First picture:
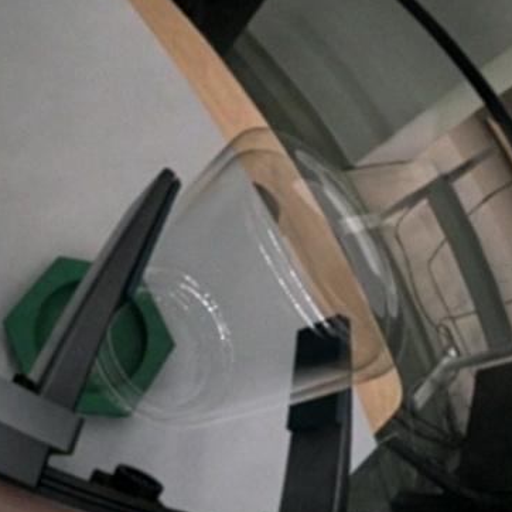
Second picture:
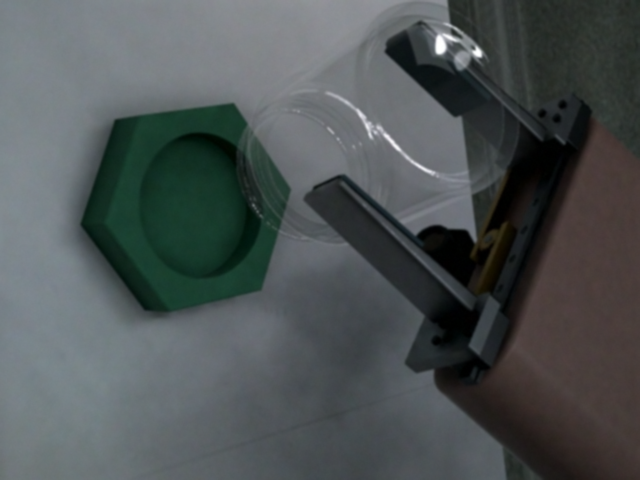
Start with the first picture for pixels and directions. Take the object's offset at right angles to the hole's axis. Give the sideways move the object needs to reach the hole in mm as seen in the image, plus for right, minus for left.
-19 mm
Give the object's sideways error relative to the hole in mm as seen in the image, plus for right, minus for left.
+19 mm
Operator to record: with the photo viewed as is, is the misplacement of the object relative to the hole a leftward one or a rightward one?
Rightward
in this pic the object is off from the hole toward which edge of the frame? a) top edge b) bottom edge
b
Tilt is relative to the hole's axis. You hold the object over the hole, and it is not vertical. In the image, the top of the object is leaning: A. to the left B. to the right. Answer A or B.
B
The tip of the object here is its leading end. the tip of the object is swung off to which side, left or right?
left
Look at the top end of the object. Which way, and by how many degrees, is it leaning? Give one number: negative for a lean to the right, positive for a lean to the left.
-12°
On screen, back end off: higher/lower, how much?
Higher, 8°
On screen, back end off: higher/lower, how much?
Higher, 8°
